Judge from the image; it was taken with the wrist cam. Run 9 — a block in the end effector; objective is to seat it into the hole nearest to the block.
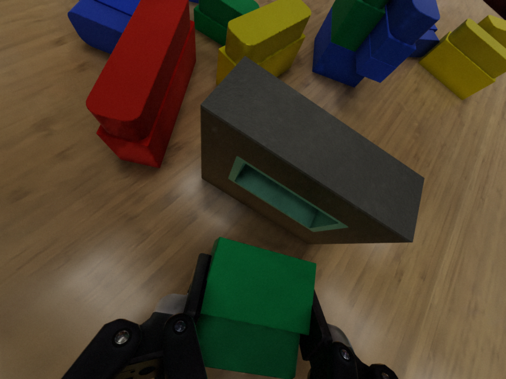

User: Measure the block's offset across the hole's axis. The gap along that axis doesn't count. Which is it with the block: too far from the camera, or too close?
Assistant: Too far from the camera, 20.2 mm.
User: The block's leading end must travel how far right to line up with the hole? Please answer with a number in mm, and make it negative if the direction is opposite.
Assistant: -4.1
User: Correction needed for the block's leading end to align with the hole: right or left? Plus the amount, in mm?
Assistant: Left, 4.1 mm
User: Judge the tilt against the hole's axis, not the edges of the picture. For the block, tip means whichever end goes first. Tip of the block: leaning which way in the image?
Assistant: Left
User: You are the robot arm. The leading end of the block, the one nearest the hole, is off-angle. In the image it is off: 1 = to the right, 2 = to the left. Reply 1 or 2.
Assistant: 2
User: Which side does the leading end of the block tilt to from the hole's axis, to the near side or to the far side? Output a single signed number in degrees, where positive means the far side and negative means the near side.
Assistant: -1
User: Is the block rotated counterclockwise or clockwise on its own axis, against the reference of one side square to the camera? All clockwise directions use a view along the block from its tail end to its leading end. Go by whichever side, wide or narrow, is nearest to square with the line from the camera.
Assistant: Clockwise
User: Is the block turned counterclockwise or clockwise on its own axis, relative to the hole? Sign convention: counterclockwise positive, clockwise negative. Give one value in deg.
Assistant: -1
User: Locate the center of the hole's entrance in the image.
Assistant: (281, 200)
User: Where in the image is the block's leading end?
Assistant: (262, 251)
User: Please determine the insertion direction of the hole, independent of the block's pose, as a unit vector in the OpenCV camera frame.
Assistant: [0.47, -0.80, 0.37]
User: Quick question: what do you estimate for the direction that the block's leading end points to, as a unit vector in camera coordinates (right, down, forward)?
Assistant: [0.23, -0.90, 0.38]
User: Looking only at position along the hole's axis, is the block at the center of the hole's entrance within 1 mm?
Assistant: No
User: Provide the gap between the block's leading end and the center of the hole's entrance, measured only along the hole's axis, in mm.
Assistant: 31.0 mm
